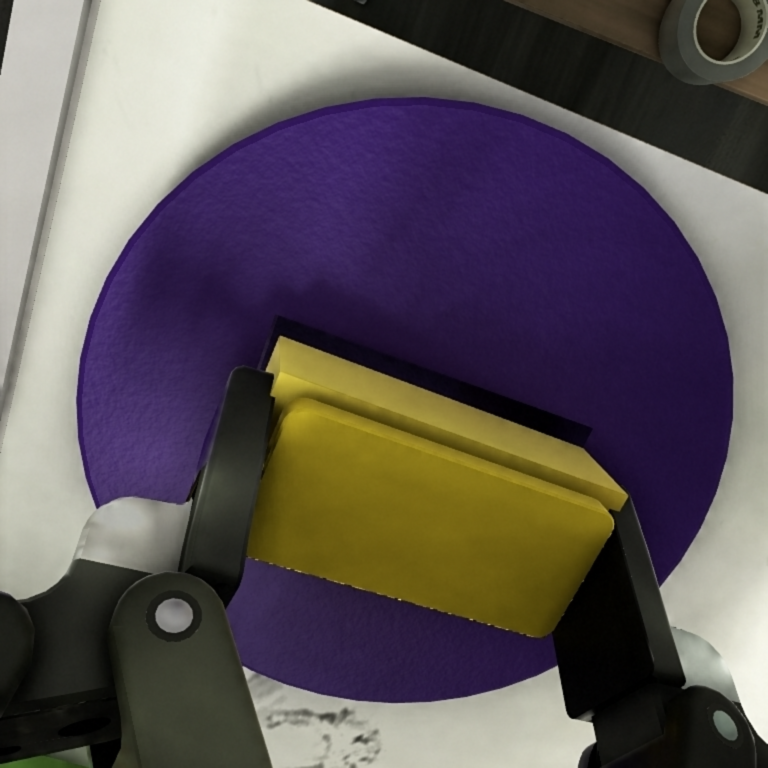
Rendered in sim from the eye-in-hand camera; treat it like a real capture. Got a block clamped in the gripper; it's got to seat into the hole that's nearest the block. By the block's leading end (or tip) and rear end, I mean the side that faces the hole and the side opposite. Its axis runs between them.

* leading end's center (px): (406, 467)
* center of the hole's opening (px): (406, 449)
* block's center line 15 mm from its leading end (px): (421, 507)
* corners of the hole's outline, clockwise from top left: (275, 314), (593, 428), (521, 566), (222, 470)
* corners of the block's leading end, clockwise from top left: (279, 335), (583, 448), (511, 577), (218, 488)
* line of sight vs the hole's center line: 25 degrees
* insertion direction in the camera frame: [-0.02, -0.34, 0.94]
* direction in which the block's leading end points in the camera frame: [-0.14, -0.34, 0.93]
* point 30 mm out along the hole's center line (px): (415, 528)
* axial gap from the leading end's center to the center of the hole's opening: 7.4 mm
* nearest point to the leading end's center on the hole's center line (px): (408, 465)
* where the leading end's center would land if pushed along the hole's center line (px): (405, 451)
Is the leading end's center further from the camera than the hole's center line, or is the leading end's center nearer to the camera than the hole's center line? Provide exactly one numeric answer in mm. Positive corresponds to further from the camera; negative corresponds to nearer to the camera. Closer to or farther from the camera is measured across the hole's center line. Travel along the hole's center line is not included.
0.3
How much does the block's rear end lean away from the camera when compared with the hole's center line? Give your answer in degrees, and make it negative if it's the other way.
1
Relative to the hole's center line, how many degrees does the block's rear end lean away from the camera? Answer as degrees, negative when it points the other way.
1
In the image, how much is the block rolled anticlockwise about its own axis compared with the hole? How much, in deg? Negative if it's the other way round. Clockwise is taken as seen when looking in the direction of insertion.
-3
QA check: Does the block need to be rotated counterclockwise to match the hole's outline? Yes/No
Yes
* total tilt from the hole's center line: 7 degrees
